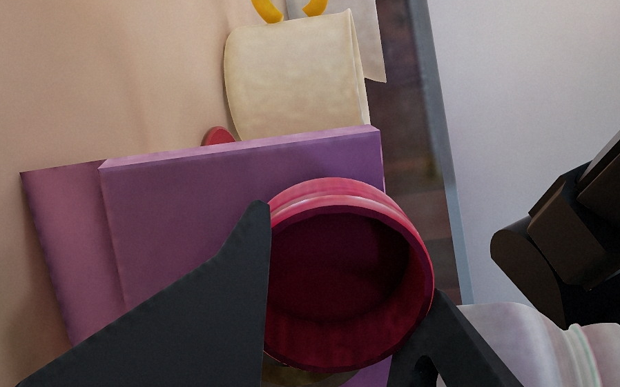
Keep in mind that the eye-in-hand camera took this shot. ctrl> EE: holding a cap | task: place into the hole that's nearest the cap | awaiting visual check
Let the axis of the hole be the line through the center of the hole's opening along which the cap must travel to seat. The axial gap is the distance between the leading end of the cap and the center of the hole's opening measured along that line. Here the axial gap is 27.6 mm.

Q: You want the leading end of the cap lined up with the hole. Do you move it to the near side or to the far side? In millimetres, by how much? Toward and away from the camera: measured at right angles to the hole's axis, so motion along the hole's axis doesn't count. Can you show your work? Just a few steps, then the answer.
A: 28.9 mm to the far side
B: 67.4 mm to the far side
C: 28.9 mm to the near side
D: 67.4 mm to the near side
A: Leading end at (329, 251), hole at (298, 321)
Gap along the axis ≈ 27.6 mm
Pushed straight in, it lands at (312, 217)
Its miss has a component of 93.1 px to the near side
Scale that way ≈ 3.22 px/mm
Offset = 93.1 / 3.22 = 28.9 mm
=> A

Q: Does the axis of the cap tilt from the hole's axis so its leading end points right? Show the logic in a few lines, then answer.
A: Leading end at (329, 251)
10 mm back along its center line: (332, 274)
If it were straight, that would be at (336, 267)
The difference has a component of 5.9 px left
At about 4.55 px/mm, that's 5.9 / 4.55 = 1.3 mm
Its tail end leans asin(1.3 / 10) = 7° that way, so its leading end points right
=> yes

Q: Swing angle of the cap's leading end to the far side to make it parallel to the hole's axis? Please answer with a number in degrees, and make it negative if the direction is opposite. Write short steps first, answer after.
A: If it were straight, the cap would be seen about 23° from end-on
It's seen about 30° from end-on
Its tail end leans 30 - 23 = 7° to the far side, so its leading end points to the near side
=> 7
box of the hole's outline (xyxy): [225, 253, 369, 385]
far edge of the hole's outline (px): (319, 381)
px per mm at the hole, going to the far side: 3.1
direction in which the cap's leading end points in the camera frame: [-0.08, -0.36, 0.93]
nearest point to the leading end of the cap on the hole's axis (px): (311, 373)
